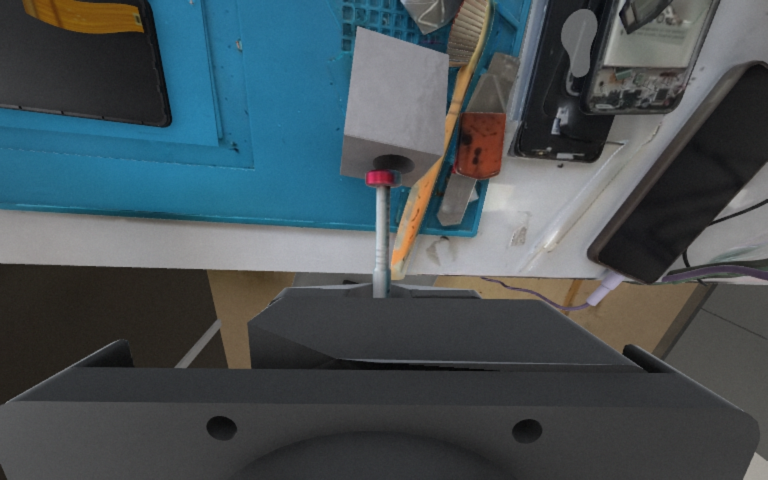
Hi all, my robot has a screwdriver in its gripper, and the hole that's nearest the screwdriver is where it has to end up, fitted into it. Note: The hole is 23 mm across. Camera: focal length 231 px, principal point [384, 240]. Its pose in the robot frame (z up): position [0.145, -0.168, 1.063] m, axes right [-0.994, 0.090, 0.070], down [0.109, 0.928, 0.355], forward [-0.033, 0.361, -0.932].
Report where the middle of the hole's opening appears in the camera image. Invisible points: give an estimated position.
[393, 165]

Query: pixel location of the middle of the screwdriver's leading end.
[383, 172]

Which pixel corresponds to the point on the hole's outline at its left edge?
[372, 163]

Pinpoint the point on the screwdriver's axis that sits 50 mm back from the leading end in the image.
[382, 263]

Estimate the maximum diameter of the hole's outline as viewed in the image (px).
43 px

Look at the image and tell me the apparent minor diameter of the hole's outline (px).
20 px

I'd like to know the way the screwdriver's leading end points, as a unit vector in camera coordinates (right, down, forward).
[0.02, -1.00, -0.09]

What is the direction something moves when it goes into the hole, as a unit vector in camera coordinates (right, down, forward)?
[0.09, -0.99, 0.14]

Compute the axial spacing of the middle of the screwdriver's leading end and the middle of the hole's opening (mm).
4 mm

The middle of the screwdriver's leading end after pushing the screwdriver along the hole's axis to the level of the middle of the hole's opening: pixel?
[384, 166]

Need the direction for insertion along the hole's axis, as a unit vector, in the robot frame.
[-0.20, -0.85, -0.48]

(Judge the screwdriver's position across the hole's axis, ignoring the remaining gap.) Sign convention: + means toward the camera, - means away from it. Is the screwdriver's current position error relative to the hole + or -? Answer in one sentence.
The error is -.

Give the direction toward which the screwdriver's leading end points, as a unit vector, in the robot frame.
[-0.12, -0.95, -0.27]

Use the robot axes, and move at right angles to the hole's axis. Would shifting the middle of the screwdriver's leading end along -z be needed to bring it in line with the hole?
No

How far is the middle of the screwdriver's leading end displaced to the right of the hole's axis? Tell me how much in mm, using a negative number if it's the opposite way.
-5

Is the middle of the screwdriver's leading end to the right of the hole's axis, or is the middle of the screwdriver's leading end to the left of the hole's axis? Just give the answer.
Left

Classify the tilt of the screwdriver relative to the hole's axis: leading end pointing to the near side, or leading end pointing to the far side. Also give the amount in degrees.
Near side, 13.2°

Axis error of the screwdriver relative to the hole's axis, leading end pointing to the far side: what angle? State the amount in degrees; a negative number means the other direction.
-13.2

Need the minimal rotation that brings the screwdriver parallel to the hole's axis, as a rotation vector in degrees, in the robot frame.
[13, 0, -5]

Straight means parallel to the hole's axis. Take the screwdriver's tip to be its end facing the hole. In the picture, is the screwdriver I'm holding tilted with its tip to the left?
Yes

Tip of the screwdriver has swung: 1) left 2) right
1
